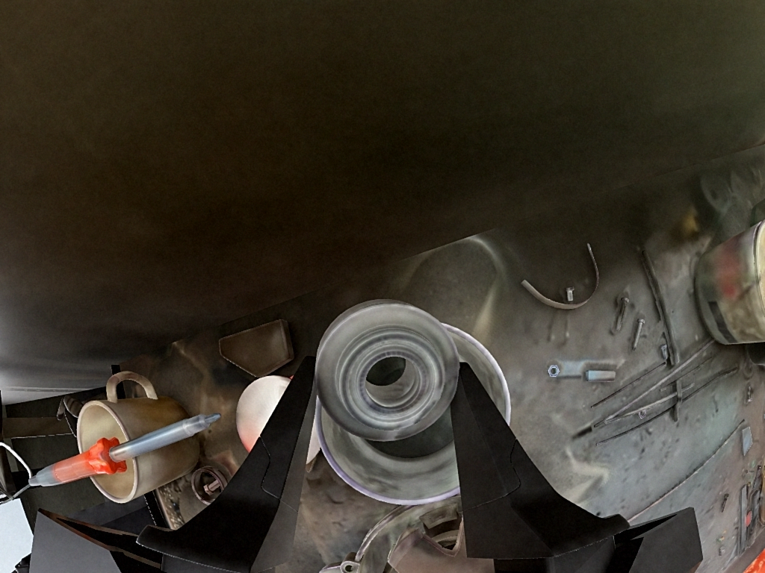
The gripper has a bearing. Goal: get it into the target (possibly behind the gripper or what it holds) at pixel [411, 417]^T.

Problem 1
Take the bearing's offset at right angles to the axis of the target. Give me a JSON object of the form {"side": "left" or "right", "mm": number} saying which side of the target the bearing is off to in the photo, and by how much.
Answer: {"side": "left", "mm": 10.8}

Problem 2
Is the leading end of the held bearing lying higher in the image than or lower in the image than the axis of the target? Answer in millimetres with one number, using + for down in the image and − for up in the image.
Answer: -23.6

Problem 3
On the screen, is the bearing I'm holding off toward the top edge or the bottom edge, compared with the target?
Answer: top

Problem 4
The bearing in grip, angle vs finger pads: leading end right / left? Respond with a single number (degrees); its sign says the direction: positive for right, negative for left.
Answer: -3

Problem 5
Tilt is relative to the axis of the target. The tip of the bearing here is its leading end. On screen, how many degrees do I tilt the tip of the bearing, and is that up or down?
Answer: 16°, down

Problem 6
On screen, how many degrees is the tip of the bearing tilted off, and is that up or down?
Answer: 16°, up

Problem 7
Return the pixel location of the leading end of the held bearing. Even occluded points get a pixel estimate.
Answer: (382, 364)

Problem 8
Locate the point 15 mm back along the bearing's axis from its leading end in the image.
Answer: (389, 376)

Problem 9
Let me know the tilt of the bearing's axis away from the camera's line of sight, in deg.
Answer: 18

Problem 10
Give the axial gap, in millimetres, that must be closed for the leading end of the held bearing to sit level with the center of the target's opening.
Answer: Can't tell exactly when looking along the axis: roughly 17 to 33 mm. A side view would settle it.

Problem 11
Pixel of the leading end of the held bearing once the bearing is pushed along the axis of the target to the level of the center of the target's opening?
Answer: (386, 363)

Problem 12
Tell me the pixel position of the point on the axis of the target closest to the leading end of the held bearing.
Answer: (411, 425)
